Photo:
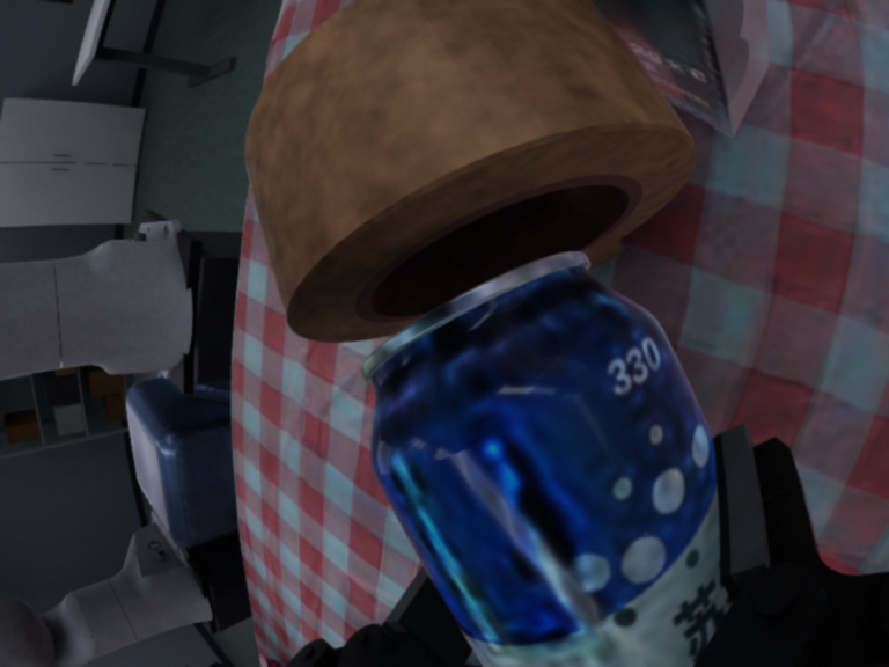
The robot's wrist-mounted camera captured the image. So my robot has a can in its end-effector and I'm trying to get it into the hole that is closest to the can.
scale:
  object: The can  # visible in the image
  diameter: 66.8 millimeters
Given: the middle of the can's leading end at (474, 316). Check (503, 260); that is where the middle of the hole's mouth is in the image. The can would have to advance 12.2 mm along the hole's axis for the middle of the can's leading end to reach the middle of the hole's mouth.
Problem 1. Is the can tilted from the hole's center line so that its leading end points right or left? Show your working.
Leading end at (474, 316)
50 mm back along its center line: (577, 519)
If it were straight, that would be at (558, 528)
The difference has a component of 20.5 px right
At about 4.6 px/mm, that's 20.5 / 4.6 = 4.5 mm
Its tail end leans asin(4.5 / 50) = 5° that way, so its leading end points left
=> left
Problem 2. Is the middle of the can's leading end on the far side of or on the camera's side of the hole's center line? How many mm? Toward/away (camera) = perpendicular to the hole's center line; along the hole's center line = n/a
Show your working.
Leading end at (474, 316), hole at (503, 260)
Gap along the axis ≈ 12.2 mm
Pushed straight in, it lands at (453, 266)
Its miss has a component of 14.3 px towards the camera
Scale that way ≈ 1.11 px/mm
Offset = 14.3 / 1.11 = 12.9 mm
=> camera's side, 12.9 mm
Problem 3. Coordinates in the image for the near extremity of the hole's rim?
(492, 212)
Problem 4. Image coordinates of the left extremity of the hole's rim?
(378, 314)
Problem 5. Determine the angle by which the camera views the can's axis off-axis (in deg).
81 deg
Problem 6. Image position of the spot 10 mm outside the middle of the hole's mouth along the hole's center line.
(519, 296)
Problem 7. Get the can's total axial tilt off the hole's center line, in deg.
5 deg
